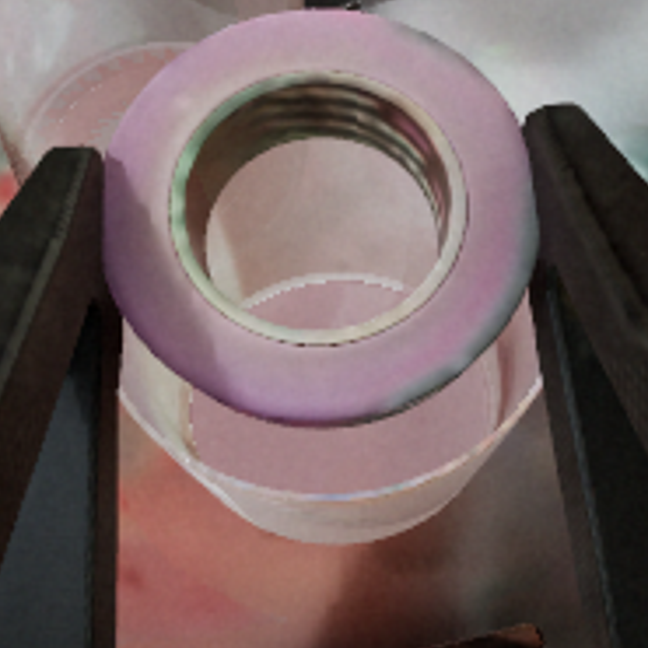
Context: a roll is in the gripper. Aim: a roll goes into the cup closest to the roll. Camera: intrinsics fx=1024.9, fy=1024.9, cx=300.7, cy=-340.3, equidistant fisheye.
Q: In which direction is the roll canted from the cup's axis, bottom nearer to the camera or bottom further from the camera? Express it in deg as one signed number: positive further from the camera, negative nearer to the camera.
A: 12.9

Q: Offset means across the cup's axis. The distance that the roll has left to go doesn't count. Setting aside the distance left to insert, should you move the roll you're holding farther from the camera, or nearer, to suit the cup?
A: Nearer
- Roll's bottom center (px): (321, 242)
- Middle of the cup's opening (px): (327, 276)
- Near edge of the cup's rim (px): (346, 495)
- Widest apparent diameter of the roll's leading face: 389 px
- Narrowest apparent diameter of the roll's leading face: 357 px
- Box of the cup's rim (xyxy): [96, 91, 561, 490]
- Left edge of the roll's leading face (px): (127, 250)
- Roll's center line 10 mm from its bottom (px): (319, 220)
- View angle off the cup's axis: 24.1°
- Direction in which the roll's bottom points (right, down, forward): [0.04, 0.71, 0.70]
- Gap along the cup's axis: 6.9 mm
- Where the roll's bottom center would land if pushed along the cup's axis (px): (323, 267)
